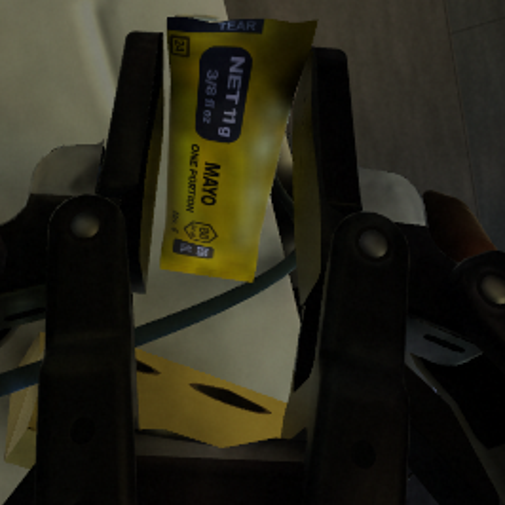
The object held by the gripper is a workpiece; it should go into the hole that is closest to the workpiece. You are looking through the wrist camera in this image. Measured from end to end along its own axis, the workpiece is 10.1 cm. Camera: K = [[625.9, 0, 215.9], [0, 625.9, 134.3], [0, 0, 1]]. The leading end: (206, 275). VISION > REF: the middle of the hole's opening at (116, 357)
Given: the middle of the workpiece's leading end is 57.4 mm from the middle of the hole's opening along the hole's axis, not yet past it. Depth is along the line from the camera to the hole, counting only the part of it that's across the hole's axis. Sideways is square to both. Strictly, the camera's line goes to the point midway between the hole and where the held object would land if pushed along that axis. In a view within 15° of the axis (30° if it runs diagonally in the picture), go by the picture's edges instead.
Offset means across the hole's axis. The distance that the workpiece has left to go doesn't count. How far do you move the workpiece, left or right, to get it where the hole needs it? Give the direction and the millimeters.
6.3 mm left
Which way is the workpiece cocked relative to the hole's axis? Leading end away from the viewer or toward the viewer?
Away
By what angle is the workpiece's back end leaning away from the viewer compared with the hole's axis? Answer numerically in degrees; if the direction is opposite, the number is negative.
-19
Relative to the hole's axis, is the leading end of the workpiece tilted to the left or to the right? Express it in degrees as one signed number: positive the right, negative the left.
16
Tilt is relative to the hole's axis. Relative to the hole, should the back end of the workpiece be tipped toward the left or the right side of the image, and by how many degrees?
Toward the right side, 16 degrees
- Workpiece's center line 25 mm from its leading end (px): (212, 230)
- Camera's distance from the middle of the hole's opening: 24.2 cm
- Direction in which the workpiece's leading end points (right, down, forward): [-0.08, 0.67, 0.74]
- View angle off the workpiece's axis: 30°
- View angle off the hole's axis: 35°
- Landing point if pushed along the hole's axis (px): (134, 363)
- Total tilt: 24°
